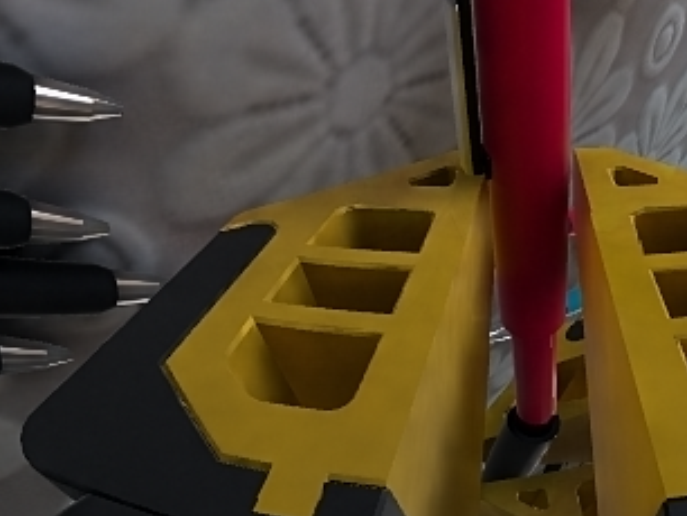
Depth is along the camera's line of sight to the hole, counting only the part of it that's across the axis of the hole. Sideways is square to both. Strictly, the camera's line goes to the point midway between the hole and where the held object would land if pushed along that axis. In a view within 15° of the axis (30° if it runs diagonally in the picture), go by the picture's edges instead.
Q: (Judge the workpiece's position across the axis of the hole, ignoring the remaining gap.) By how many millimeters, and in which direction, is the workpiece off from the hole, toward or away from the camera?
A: 2 mm away from the camera
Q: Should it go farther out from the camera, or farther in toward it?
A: Farther in toward the camera, 2 mm.
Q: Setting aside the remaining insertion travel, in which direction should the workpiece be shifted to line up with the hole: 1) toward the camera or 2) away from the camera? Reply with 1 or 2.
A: 1
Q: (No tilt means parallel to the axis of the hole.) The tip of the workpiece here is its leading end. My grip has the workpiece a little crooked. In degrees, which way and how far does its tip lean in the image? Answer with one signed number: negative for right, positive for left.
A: -12.1°
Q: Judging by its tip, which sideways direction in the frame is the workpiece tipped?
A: Right
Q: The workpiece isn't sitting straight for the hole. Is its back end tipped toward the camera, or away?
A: Toward
